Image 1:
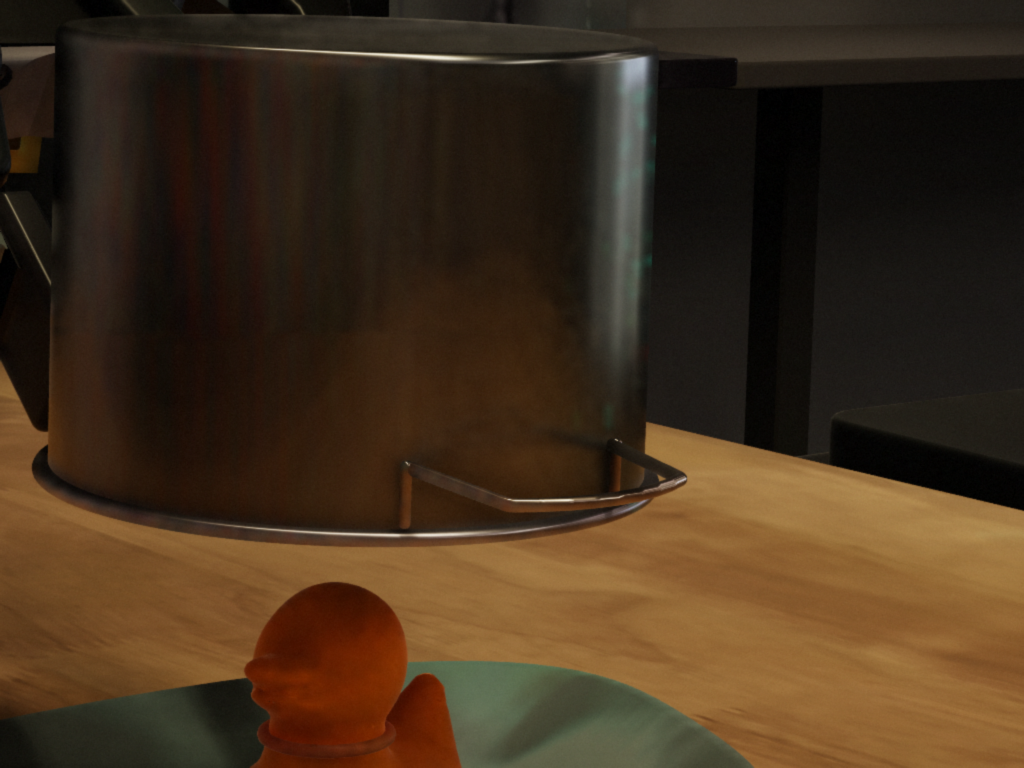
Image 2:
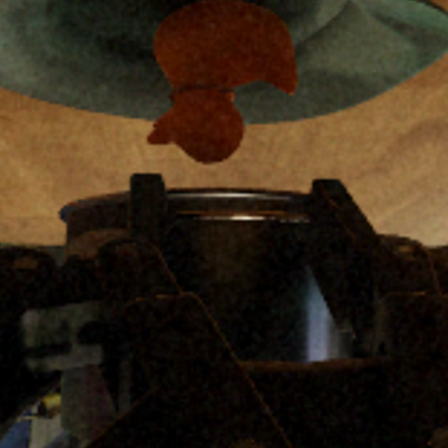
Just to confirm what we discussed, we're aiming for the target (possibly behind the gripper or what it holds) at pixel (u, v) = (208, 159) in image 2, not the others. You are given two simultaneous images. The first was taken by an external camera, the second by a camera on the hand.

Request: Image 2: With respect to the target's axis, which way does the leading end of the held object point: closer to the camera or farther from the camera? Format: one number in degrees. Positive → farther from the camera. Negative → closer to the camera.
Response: -1
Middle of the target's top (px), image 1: (335, 591)

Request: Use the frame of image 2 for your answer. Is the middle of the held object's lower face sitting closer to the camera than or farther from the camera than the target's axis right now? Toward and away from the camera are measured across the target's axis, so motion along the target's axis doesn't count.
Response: Farther
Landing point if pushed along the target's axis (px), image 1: (345, 594)
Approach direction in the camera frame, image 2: [0.03, -0.96, 0.29]
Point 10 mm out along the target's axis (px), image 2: (208, 189)
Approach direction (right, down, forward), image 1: [-0.03, 0.99, 0.17]
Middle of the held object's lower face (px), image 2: (208, 216)
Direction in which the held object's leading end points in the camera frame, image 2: [0.02, -0.96, 0.28]
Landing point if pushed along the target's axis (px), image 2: (208, 161)

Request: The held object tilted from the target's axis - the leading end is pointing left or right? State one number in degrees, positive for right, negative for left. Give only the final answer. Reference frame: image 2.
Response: 0
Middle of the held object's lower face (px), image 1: (347, 477)
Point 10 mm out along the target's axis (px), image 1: (336, 528)
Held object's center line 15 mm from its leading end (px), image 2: (208, 263)
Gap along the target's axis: 18 mm

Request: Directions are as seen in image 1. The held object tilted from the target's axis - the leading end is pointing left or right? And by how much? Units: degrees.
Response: 1 deg left

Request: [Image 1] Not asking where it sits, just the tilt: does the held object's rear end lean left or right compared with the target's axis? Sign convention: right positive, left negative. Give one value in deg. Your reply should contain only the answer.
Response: 1
